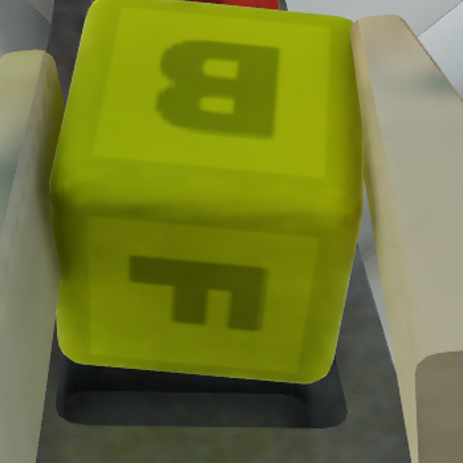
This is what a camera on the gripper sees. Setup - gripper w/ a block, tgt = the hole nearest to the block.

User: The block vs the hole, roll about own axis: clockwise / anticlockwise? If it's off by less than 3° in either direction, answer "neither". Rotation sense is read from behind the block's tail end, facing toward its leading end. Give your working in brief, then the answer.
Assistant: Across its leading end, its midline runs from [79, 267] to [327, 289]
Matched to the hole, that would run from [78, 277] to [327, 279]
So it's rolled about 6° clockwise
Final answer: Clockwise
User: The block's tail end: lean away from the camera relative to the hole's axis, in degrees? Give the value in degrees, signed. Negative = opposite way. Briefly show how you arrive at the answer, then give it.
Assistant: If it were straight, the block would be seen about 60° from end-on
It's seen about 39° from end-on
Its tail end leans 60 - 39 = 21° nearer to the camera, so its leading end points further from the camera
Final answer: -21
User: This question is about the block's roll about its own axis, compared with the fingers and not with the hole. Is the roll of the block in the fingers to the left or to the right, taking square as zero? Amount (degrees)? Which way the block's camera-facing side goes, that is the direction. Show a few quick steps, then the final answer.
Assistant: Across its leading end, its midline runs from [79, 267] to [327, 289]
Square in the fingers, that would run from [78, 277] to [327, 279]
So it's rolled about 6° to the left
Final answer: Left, 6°
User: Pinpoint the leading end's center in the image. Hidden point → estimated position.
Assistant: [204, 278]
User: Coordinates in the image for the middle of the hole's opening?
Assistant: [198, 345]
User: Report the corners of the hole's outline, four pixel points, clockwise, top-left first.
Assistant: [67, 273], [317, 280], [351, 428], [54, 424]
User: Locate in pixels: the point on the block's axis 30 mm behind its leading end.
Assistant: [216, 115]
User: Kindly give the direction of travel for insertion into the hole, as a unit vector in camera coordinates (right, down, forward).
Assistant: [-0.09, 0.89, 0.45]
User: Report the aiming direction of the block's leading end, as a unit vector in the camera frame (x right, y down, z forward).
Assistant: [-0.09, 0.67, 0.74]
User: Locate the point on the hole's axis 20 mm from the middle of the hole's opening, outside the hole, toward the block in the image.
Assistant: [208, 215]
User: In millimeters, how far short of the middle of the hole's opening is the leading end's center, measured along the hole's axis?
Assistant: 10.6 mm
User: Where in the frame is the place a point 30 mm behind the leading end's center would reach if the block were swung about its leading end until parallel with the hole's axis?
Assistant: [219, 66]
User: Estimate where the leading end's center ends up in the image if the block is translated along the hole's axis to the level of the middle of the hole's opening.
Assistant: [199, 345]
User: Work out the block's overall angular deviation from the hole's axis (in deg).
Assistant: 21°
